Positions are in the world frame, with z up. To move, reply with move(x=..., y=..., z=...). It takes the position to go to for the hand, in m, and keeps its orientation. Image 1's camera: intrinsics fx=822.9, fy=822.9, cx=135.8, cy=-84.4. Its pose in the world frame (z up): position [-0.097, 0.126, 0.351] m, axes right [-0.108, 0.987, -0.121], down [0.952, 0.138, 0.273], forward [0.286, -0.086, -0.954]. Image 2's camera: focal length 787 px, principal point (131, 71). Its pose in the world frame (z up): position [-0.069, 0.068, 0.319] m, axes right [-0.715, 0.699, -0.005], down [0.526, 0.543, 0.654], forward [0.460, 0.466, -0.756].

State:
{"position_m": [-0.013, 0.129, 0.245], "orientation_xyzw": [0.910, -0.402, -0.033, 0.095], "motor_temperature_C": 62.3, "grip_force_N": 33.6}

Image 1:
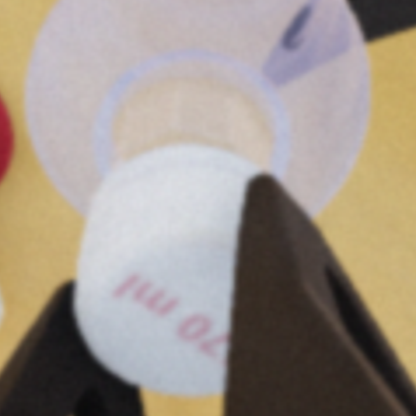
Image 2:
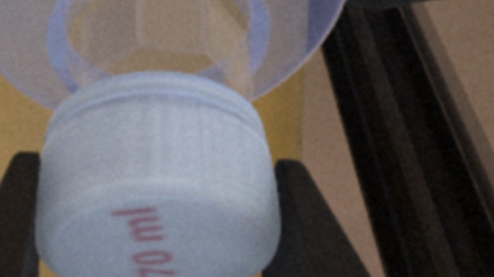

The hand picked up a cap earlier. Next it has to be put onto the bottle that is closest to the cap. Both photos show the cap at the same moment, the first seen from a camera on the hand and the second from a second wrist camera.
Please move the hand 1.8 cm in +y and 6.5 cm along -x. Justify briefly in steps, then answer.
Now at [-0.013, 0.129, 0.245]
Move by [-0.065, 0.018, 0.000]
x: -0.013 - 0.065 = -0.078
y: 0.129 + 0.018 = 0.147
z: 0.245 + 0.000 = 0.245
Answer: move(x=-0.078, y=0.147, z=0.245)
